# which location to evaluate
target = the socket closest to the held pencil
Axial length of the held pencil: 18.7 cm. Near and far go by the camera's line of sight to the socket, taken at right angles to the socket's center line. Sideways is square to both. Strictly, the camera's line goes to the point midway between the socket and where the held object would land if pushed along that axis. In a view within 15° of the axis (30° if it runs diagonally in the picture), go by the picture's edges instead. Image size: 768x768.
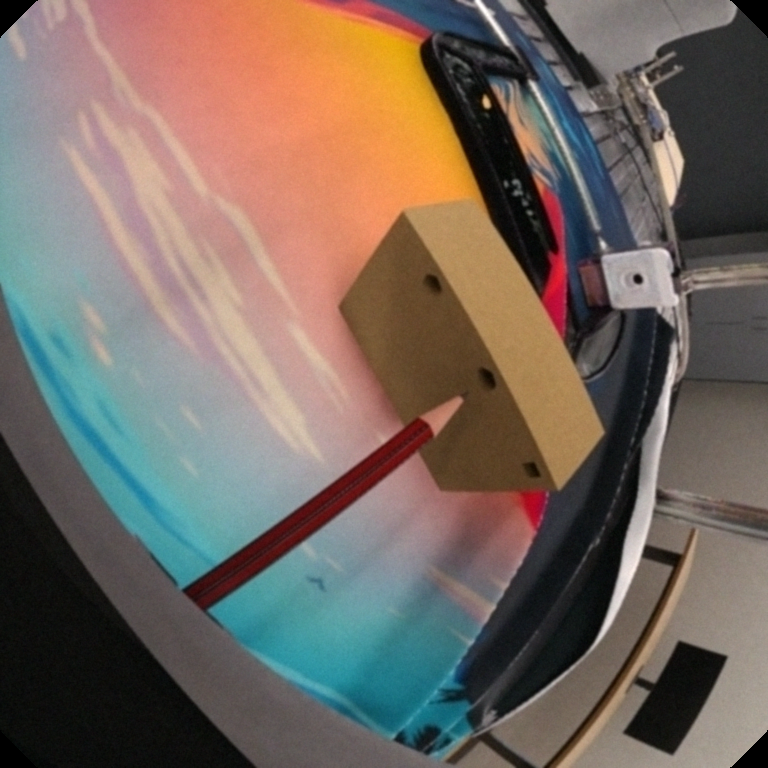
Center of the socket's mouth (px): (485, 379)
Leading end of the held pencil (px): (469, 391)
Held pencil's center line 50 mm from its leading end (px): (329, 504)
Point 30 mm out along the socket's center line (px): (408, 430)
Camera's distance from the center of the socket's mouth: 10.5 cm
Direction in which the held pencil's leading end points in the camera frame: [0.73, -0.50, 0.46]
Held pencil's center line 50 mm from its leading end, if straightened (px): (318, 487)
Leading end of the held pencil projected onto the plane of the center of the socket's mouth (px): (481, 383)

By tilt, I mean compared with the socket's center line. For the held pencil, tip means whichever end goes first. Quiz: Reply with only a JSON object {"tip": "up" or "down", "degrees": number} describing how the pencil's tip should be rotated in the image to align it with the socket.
{"tip": "down", "degrees": 5}

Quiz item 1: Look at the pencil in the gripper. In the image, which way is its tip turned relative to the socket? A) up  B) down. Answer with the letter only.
A

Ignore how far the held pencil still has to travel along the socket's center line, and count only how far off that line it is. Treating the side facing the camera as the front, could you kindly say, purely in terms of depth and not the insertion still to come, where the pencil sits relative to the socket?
Behind it

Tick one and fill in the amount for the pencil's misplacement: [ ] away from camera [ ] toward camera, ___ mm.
Away from camera, 2.2 mm
